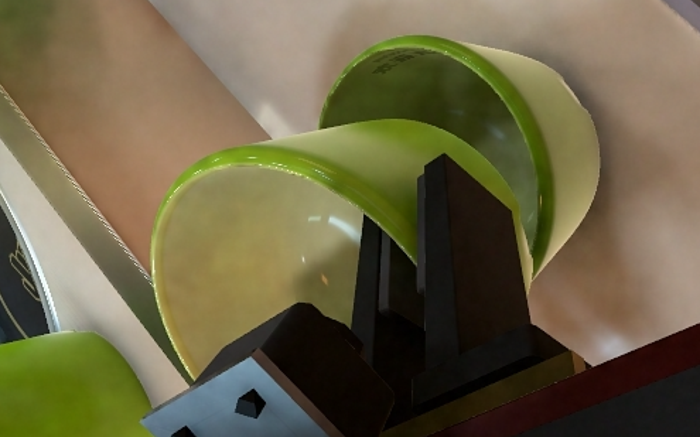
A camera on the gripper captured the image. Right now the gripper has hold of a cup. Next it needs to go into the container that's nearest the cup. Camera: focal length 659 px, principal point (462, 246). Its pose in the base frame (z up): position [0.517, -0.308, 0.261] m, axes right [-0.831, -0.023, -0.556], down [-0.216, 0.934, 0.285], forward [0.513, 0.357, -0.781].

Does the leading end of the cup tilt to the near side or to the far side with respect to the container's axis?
far side
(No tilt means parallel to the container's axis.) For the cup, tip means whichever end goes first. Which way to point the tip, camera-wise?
Toward the camera.
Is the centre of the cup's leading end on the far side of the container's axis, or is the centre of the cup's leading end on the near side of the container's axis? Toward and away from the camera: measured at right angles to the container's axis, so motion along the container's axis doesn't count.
near side
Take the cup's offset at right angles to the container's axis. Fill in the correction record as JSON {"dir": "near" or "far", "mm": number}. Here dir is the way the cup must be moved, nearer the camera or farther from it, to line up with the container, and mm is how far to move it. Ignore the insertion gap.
{"dir": "far", "mm": 1.8}
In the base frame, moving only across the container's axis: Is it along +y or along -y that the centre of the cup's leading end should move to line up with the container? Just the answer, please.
-y
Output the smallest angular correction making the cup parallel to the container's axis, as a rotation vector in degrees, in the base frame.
[6, 9, 0]
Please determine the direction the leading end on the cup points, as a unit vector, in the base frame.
[0.15, -0.11, -0.98]
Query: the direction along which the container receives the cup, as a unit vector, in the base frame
[0.00, 0.00, -1.00]
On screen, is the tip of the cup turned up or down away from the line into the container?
up
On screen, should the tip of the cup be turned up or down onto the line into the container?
down
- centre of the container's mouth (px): (415, 189)
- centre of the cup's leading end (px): (415, 240)
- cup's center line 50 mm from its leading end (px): (336, 309)
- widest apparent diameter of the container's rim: 275 px
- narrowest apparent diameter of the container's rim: 210 px
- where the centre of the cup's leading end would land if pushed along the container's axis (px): (436, 231)
